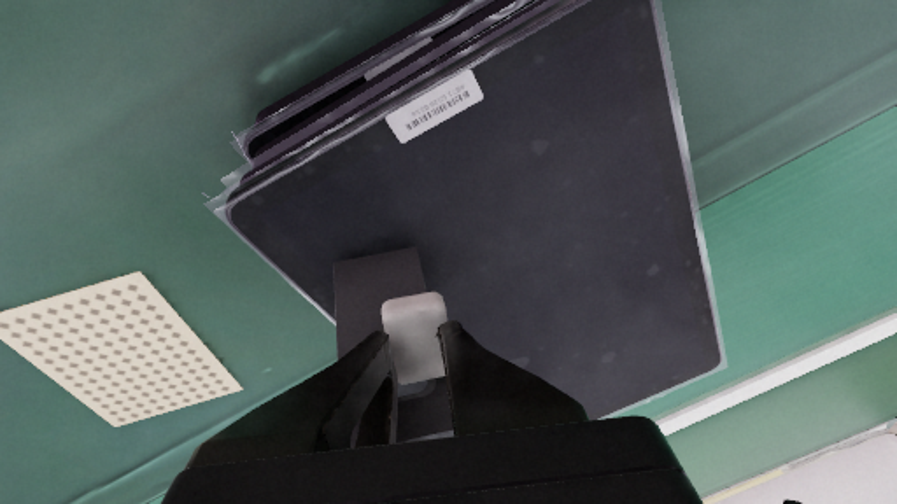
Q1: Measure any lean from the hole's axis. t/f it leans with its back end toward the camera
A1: false
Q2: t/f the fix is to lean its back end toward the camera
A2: true
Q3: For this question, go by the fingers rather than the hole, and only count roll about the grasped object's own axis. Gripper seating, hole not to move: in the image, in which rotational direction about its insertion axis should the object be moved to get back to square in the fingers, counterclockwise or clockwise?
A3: Clockwise
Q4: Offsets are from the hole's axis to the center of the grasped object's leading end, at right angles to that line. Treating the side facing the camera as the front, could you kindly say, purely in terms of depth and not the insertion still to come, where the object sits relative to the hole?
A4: In front of it
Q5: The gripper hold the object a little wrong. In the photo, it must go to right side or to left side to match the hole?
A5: Left side
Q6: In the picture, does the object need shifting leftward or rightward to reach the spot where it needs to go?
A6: It needs shifting leftward.
